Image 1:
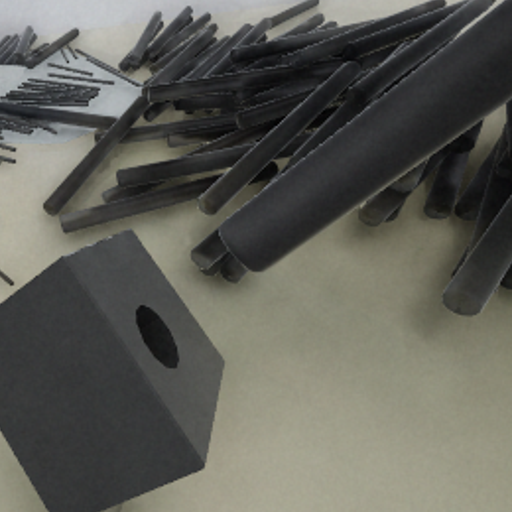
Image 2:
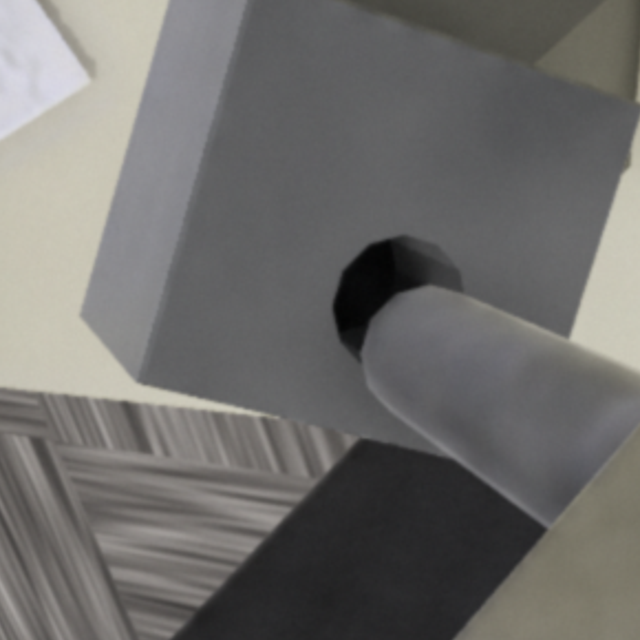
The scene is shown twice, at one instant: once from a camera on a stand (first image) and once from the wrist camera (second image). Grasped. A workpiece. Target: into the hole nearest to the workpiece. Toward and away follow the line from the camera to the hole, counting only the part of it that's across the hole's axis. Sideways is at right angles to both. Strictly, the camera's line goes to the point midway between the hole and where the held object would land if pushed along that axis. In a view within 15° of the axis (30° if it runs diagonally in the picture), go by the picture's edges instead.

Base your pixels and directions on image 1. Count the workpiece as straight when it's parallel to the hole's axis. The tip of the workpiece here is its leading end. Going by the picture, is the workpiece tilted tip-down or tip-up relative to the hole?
tip-down
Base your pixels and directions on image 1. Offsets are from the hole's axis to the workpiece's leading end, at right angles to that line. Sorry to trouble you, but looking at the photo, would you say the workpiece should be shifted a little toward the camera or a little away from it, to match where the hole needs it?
away
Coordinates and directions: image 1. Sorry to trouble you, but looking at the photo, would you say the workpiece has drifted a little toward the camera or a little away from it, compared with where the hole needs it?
toward
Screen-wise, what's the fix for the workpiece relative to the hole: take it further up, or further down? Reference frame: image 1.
Take it further down on the screen.
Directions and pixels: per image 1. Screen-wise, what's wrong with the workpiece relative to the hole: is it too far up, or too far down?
It's too far up on the screen.
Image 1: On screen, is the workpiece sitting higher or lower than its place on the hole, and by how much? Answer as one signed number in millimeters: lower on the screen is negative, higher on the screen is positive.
+5 mm
